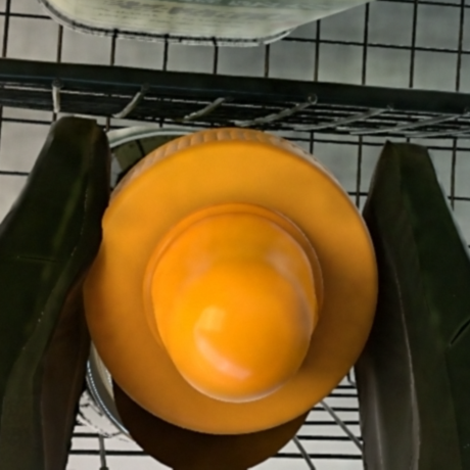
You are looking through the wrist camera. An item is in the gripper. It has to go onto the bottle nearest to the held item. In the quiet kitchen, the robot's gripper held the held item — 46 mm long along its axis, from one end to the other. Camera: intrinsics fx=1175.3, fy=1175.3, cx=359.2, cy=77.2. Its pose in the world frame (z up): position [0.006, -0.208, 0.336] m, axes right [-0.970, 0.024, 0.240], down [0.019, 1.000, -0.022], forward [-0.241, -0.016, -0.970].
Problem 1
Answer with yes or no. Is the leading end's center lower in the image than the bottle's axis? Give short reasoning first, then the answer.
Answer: Leading end at (229, 263), bottle at (218, 370)
Gap along the axis ≈ 5.4 mm
Pushed straight on, it lands at (223, 257)
Its miss has a component of 112.8 px toward the top of the picture
Scale that way ≈ 8.27 px/mm
Offset = 112.8 / 8.27 = 13.6 mm
Answer: no

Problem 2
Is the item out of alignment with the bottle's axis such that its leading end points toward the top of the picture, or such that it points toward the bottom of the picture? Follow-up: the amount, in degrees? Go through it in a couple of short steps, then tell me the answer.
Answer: Leading end at (229, 263)
30 mm back along its center line: (238, 308)
If it were straight, that would be at (272, 306)
The difference has a component of 1.3 px toward the bottom of the picture
At about 10.9 px/mm, that's 1.3 / 10.9 = 0.1 mm
Its tail end leans asin(0.1 / 30) = 0° that way
Answer: 0 degrees

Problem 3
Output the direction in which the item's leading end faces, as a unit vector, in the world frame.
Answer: [-0.11, 0.00, -0.99]

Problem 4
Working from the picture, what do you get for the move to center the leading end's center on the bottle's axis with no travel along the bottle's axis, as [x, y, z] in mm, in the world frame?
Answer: [0.9, 13.6, 0.0]

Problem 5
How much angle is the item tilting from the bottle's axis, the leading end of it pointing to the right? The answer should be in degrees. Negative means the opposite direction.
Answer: 6

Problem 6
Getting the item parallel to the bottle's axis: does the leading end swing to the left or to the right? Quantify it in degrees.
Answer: 6 degrees left

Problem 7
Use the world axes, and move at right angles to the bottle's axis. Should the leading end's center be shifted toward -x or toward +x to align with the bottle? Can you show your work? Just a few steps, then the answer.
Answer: Move to the right ≈ -0.6 mm, along [-1.00, 0.02, 0.00]
Move toward the bottom of the picture ≈ 13.6 mm, along [0.02, 1.00, 0.00]
x: -0.6 × -1.0 + 13.6 × 0.02 = 0.9 mm
Answer: +x
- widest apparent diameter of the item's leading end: 275 px
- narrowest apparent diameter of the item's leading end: 268 px
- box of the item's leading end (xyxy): [91, 128, 363, 399]
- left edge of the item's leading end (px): (91, 265)
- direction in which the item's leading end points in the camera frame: [-0.14, 0.02, 0.99]
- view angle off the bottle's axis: 14 degrees
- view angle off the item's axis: 8 degrees
